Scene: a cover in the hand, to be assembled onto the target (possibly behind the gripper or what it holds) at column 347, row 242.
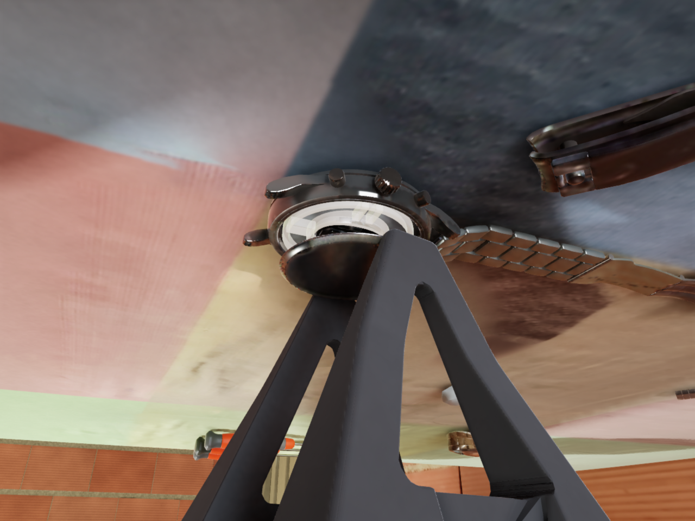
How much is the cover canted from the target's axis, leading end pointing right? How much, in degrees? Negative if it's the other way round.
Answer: -1
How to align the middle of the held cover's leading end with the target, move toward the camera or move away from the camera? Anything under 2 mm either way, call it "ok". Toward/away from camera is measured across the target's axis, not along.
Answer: toward
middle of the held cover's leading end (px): [351, 266]
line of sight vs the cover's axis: 63°
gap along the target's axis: 5.5 mm
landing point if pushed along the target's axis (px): [351, 248]
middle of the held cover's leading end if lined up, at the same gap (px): [347, 259]
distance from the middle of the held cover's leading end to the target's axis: 3.9 mm
